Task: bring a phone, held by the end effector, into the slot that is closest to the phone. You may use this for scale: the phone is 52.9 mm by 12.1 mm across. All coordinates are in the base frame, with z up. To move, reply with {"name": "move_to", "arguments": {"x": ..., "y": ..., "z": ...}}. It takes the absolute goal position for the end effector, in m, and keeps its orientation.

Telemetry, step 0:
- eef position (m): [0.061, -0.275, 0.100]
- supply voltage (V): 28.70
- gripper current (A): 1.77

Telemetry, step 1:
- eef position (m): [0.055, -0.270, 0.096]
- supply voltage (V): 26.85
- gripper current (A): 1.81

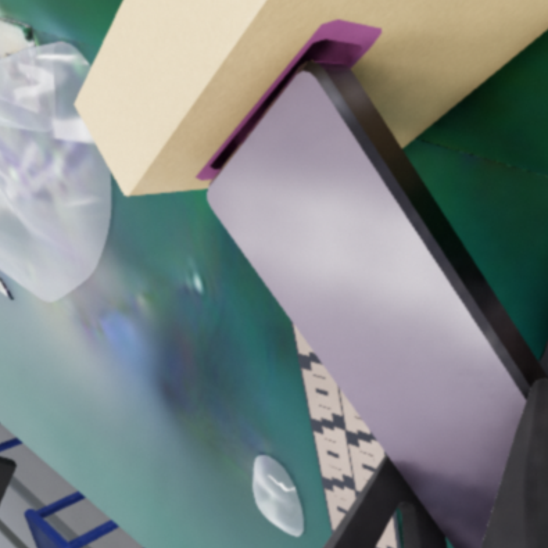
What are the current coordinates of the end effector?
[0.055, -0.270, 0.096]
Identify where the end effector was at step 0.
[0.061, -0.275, 0.100]
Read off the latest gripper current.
1.81 A
